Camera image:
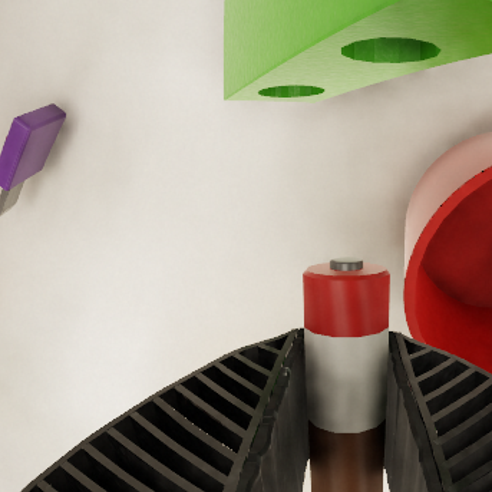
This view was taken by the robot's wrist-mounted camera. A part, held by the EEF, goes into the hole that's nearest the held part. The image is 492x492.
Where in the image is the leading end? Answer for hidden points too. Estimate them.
(346, 259)
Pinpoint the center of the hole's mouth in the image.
(390, 51)
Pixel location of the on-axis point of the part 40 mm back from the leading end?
(347, 467)
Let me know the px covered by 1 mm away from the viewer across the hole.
1.5
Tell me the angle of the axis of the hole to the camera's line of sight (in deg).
74°
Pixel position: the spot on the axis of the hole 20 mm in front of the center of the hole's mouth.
(392, 166)
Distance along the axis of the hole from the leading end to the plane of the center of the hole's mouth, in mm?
35.0 mm
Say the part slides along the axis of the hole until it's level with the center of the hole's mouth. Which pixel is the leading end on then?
(343, 45)
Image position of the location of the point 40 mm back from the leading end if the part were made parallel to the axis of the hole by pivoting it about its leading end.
(349, 464)
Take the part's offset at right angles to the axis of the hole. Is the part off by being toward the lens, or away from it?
Toward the lens, 4.2 mm.
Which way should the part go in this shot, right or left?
It should go right.
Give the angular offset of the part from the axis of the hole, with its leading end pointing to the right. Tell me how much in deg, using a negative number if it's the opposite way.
1
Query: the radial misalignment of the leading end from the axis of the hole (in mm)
8.7 mm
